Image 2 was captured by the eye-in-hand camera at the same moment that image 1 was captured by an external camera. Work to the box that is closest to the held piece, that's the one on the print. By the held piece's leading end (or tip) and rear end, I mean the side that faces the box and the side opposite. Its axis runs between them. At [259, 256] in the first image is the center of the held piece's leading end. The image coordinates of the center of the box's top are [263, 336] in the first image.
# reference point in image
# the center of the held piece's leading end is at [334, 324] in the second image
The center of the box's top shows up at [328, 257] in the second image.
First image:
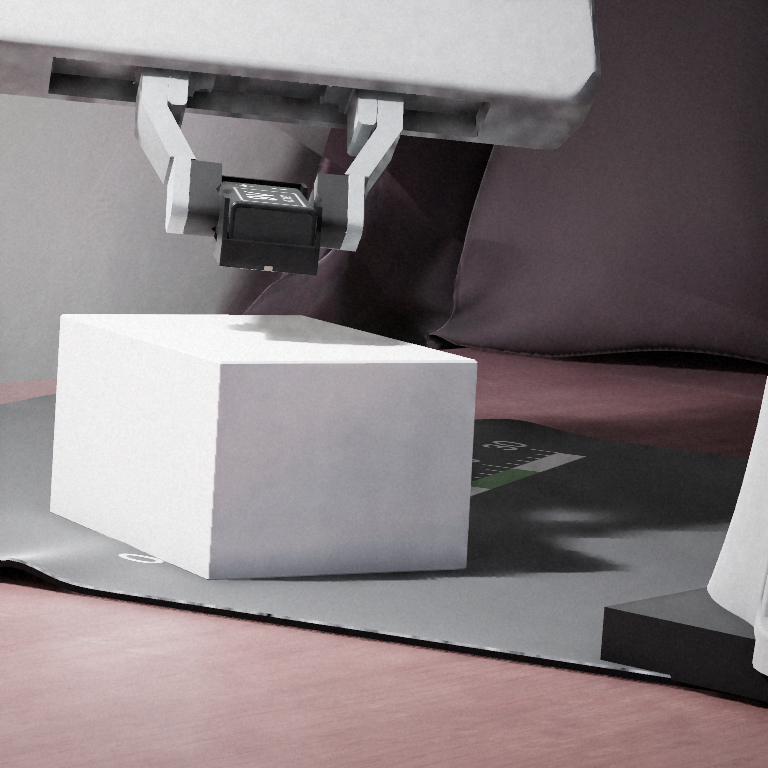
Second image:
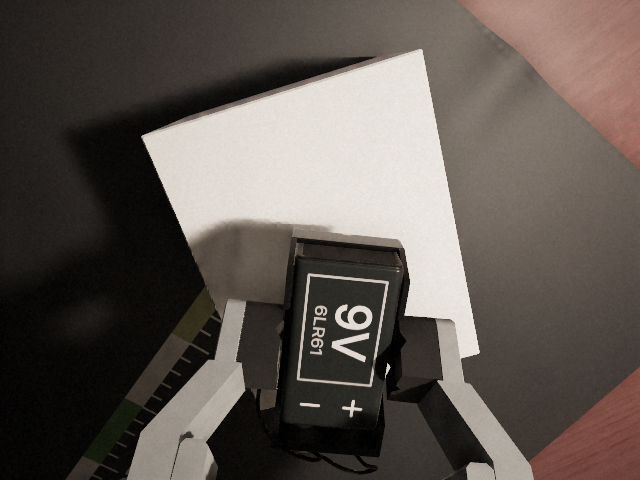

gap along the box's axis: 23 mm
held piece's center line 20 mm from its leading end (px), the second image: [337, 363]
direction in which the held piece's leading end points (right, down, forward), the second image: [0.00, -0.30, 0.95]
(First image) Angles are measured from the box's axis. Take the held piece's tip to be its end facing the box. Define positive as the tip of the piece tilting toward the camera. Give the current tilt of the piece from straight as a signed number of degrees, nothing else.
-3
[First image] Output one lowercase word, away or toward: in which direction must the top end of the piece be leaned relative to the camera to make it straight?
away
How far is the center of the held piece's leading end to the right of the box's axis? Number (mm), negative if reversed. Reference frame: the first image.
-3
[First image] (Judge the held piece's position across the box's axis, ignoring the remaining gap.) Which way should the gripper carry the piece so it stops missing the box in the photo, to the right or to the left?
It should carry it to the right.
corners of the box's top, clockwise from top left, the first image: [58, 313], [302, 314], [479, 360], [219, 361]
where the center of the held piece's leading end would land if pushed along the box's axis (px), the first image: [254, 331]
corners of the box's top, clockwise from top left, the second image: [138, 135], [423, 46], [481, 355], [259, 412]
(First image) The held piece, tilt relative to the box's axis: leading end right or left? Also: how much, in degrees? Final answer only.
left, 3°
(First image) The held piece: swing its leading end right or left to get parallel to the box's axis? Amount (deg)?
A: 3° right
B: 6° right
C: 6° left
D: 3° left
A
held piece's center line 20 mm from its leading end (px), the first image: [266, 191]
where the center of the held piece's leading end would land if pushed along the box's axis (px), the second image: [330, 287]
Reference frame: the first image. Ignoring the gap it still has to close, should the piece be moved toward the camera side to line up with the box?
Yes
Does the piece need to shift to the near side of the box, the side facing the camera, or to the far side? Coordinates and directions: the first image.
near
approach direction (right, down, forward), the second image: [-0.03, -0.36, 0.93]
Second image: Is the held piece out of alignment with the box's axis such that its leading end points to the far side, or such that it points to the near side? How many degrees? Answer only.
far side, 4°
